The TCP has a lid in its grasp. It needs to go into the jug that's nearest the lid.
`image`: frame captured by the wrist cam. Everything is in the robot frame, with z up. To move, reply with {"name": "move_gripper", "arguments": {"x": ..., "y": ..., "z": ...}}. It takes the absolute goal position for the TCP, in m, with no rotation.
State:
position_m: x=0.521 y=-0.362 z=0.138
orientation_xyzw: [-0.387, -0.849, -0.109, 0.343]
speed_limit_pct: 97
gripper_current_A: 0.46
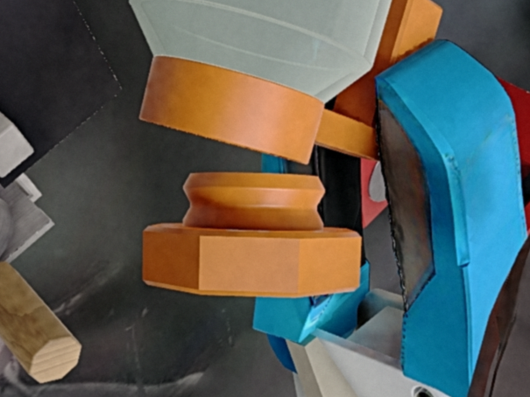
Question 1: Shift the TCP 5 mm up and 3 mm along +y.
{"name": "move_gripper", "arguments": {"x": 0.521, "y": -0.359, "z": 0.143}}
